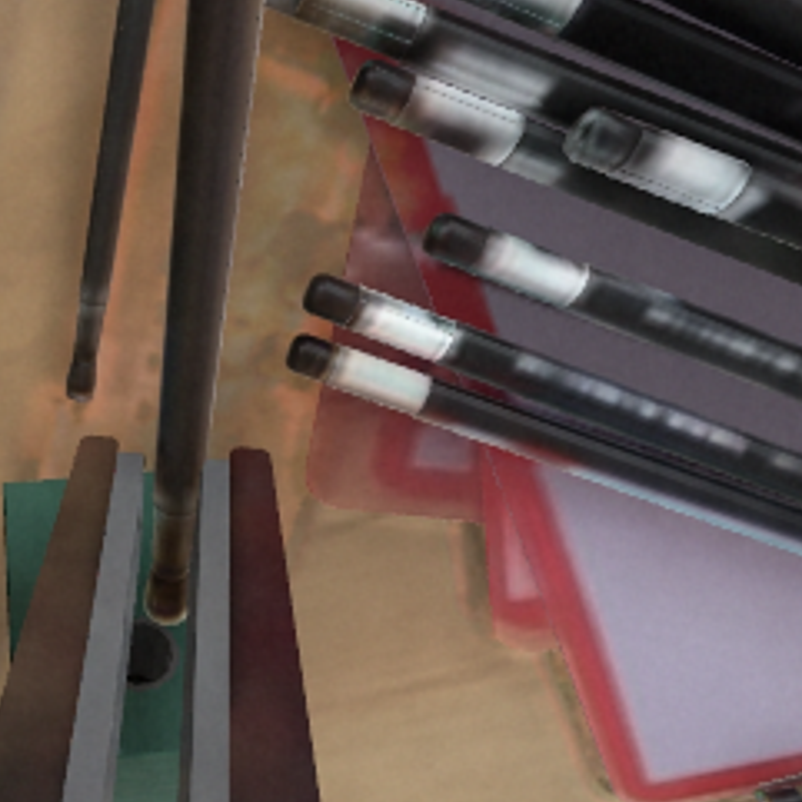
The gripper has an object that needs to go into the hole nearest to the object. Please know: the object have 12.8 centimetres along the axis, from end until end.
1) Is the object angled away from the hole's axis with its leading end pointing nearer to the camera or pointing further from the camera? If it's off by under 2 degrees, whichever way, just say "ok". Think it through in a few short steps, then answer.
If it were straight, the object would be seen about 30° from end-on
It's seen about 41° from end-on
Its rear end leans 41 - 30 = 11° further from the camera, so its leading end points nearer to the camera
Final answer: nearer

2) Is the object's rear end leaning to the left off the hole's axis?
yes

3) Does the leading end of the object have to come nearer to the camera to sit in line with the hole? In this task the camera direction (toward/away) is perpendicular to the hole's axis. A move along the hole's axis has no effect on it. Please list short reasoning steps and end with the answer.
Leading end at [166, 607], hole at [139, 653]
Gap along the axis ≈ 9.7 mm
Pushed straight in, it lands at [160, 641]
Its miss has a component of 14.9 px further from the camera
Scale that way ≈ 6.42 px/mm
Offset = 14.9 / 6.42 = 2.3 mm
Final answer: yes
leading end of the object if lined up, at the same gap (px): [143, 619]
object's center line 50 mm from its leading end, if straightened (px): [219, 298]
